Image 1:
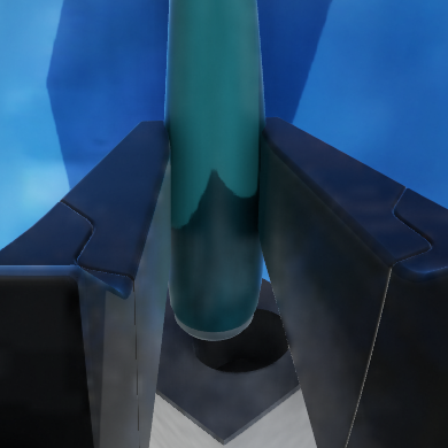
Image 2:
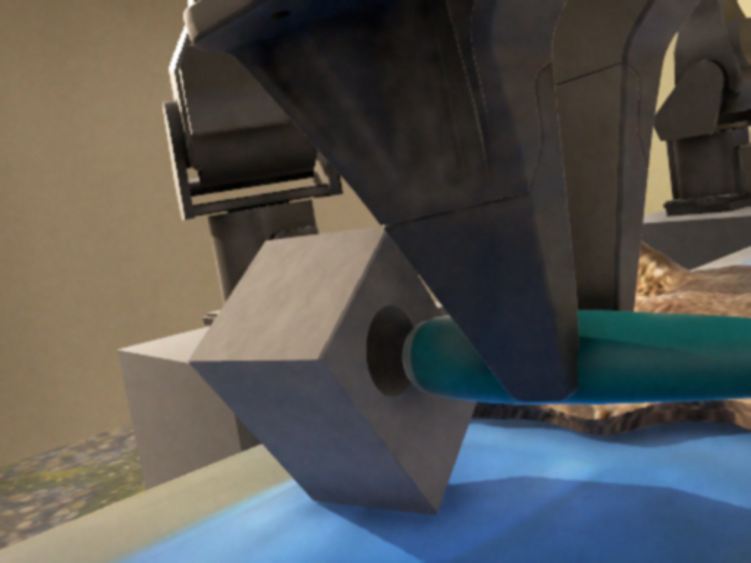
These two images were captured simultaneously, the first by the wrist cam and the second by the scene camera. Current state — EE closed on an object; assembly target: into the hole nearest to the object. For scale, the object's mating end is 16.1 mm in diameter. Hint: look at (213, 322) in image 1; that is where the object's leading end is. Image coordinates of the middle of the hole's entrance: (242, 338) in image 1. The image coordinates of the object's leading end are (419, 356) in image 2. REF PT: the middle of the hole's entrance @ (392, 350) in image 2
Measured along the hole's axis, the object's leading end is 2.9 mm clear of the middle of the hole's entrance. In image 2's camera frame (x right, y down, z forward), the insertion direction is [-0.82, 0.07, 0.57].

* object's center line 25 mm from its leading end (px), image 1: (215, 197)
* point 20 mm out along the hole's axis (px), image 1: (230, 243)
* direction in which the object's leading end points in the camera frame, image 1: [0.06, 0.94, 0.34]
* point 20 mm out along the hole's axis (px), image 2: (487, 349)
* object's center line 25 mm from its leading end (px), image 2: (532, 356)
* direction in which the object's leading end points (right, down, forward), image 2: [-0.74, 0.06, 0.67]
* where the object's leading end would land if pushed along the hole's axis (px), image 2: (406, 356)
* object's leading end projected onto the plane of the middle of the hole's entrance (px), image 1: (215, 334)
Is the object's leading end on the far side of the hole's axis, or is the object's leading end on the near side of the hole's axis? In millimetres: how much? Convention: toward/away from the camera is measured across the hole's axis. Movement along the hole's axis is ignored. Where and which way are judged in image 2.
5 mm to the far side
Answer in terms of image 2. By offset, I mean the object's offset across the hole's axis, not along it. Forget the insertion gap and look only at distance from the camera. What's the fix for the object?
Move it toward the camera.
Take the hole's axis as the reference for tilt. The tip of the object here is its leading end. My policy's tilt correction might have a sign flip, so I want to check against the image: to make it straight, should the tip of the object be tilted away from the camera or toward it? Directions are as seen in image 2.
The tip should be tilted toward the camera.
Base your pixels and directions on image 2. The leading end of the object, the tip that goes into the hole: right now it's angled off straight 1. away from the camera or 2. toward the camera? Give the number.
1
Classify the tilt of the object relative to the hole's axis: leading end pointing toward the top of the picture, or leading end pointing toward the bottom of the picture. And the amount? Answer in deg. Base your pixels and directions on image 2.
1 degree up
